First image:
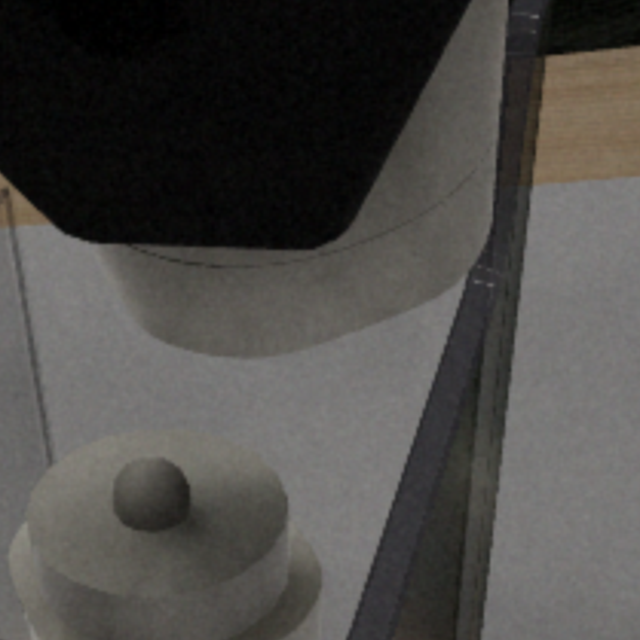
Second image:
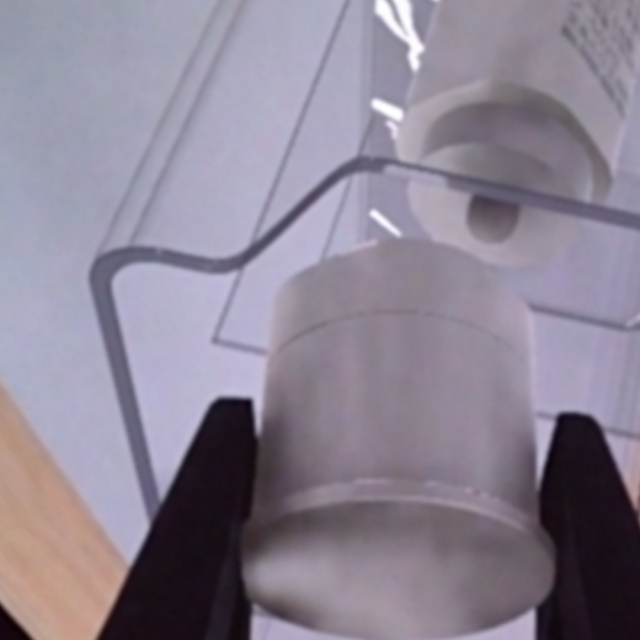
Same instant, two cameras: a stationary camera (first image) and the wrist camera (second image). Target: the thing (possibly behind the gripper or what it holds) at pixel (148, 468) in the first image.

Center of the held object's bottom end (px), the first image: (276, 219)
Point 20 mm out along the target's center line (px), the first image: (124, 241)
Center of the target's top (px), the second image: (486, 235)
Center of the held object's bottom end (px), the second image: (402, 322)
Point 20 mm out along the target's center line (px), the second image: (444, 389)
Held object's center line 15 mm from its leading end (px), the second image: (398, 461)
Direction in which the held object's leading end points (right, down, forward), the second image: [0.00, -0.84, 0.54]
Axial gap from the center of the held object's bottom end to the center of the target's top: 19.1 mm
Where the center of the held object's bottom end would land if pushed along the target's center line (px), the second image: (448, 172)
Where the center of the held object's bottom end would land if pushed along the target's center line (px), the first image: (282, 444)
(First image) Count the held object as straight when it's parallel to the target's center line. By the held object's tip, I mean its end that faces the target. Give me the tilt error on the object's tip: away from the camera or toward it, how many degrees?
Away from the camera, 12°
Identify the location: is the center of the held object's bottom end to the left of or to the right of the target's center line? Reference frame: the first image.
Right
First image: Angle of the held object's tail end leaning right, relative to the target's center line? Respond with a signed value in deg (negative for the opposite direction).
-3
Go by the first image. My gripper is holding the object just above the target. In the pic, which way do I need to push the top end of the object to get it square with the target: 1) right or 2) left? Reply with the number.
1
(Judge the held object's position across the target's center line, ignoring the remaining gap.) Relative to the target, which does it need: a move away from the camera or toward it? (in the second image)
away
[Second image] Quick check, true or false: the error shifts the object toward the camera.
True
